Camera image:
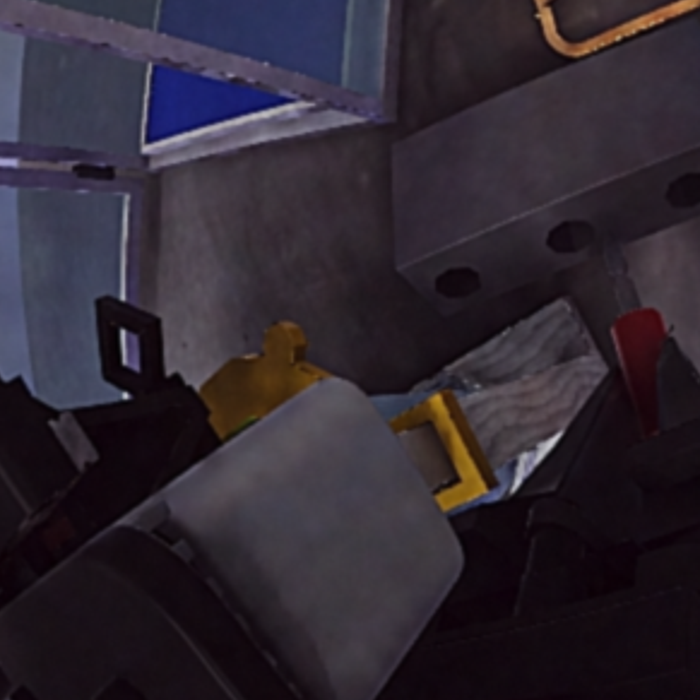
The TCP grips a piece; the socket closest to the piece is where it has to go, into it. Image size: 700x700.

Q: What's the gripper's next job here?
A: Tilt the piece's tail end 6° nearer to the camera, pivoting on its leading end. Shift the piece 11.4 mm to the left. Then slide it straight in.
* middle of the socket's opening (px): [570, 237]
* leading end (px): [607, 231]
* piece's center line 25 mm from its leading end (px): [629, 299]
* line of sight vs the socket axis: 50°
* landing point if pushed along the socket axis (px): [605, 225]
